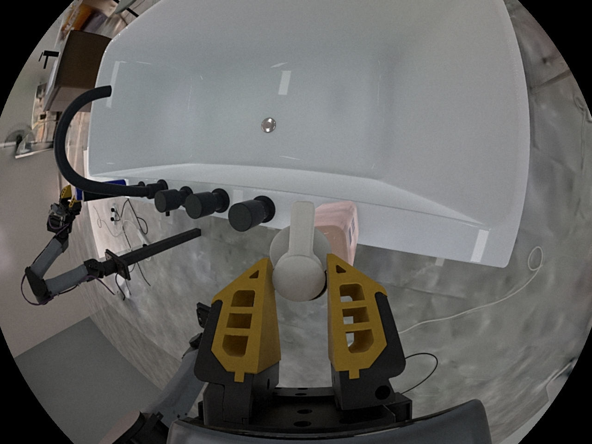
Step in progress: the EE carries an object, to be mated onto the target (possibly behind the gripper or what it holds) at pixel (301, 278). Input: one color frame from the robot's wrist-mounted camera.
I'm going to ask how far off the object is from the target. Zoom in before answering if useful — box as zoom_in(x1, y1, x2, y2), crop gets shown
zoom_in(180, 130, 380, 330)
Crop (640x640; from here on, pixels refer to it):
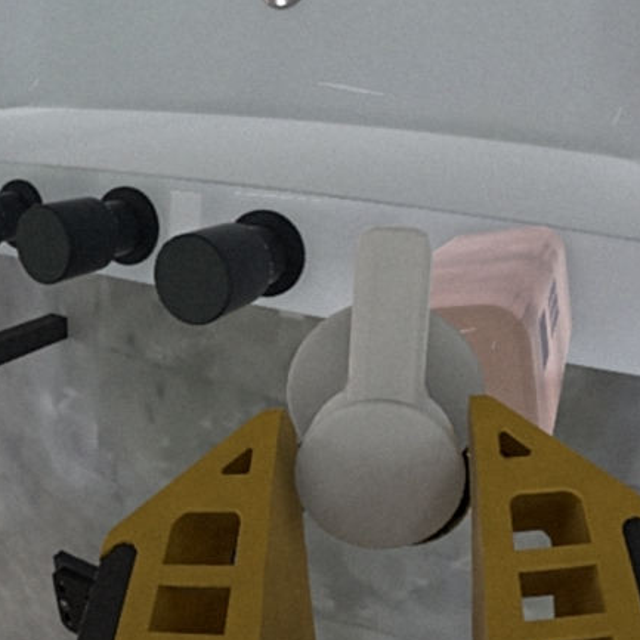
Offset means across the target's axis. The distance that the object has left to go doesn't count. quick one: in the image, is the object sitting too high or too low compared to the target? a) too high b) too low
a
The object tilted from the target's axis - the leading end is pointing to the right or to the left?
Left
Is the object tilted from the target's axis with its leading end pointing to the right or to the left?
Left
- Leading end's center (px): [385, 395]
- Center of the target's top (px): [389, 474]
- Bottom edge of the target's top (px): [388, 546]
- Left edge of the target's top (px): [309, 461]
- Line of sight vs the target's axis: 32°
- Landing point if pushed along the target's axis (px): [396, 382]
